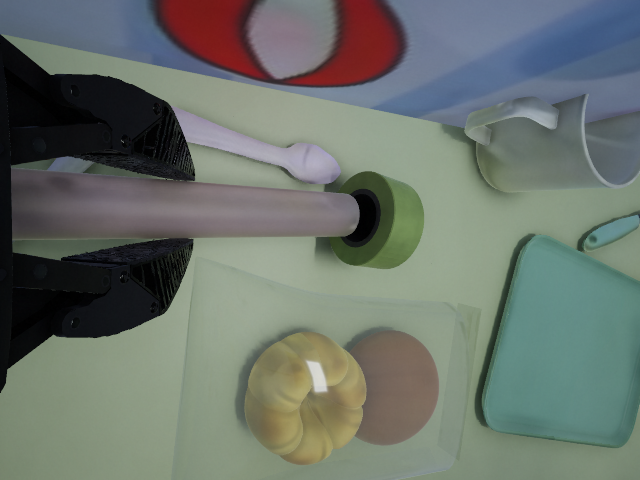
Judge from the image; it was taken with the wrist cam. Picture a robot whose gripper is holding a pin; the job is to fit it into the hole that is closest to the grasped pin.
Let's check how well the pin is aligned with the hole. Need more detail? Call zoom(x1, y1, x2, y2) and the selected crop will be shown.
zoom(170, 80, 430, 340)
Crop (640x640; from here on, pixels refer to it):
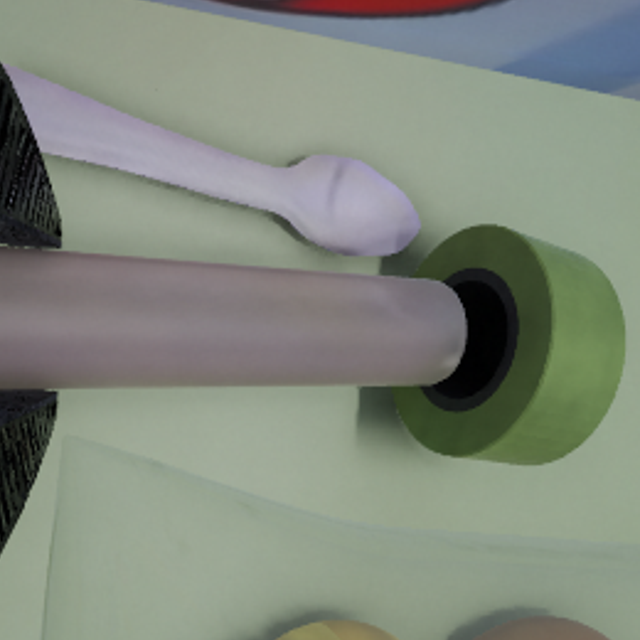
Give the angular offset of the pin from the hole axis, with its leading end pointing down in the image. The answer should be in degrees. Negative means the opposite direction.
-9
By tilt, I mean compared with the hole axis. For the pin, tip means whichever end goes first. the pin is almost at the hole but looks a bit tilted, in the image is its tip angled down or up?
its tip is angled up.
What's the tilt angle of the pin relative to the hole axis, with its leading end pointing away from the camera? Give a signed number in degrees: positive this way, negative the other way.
0
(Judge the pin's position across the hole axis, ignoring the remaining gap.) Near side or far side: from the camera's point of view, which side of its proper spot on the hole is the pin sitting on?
Far side
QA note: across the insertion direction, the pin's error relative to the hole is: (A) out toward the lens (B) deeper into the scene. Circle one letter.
B
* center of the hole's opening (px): (462, 339)
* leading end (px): (434, 332)
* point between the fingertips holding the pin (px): (41, 319)
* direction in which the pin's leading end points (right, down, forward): [0.81, -0.01, 0.59]
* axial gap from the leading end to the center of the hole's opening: 8 mm
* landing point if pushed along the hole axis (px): (456, 337)
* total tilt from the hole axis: 9°
